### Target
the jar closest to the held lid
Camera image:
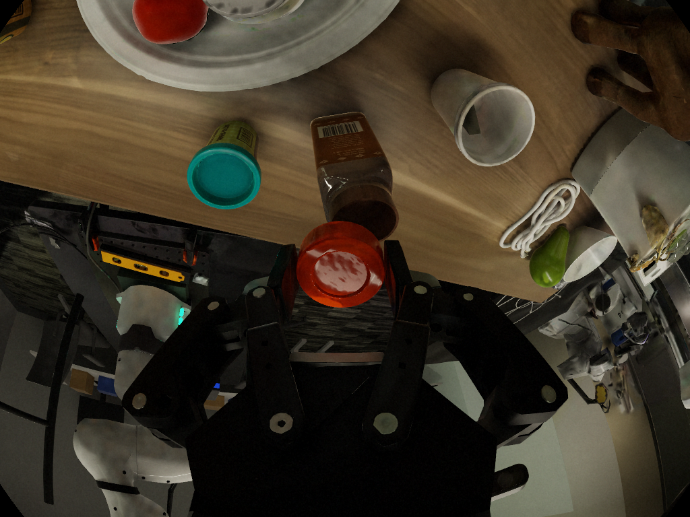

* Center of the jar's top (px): [365, 224]
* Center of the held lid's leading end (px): [341, 258]
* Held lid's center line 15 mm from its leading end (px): [340, 275]
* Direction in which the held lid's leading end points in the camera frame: [0.01, -0.54, 0.84]
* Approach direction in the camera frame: [-0.14, -0.78, 0.61]
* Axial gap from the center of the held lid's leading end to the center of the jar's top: 13 mm
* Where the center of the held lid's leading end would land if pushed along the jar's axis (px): [337, 239]
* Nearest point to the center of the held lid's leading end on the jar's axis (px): [370, 242]
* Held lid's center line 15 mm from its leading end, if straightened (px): [345, 282]
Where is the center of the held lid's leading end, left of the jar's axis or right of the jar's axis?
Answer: Left
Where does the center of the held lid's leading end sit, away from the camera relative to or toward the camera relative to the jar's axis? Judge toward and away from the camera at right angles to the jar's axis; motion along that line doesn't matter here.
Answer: Away
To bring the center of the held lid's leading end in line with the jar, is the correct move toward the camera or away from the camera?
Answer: Toward
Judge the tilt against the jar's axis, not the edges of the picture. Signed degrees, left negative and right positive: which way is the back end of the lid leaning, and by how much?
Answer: -5°
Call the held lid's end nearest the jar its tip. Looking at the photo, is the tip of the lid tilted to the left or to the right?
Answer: To the right.
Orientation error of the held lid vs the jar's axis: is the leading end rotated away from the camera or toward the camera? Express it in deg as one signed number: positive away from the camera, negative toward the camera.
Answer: +20
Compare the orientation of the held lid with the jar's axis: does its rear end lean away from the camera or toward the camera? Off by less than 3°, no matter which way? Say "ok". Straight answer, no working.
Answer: Toward
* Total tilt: 21°
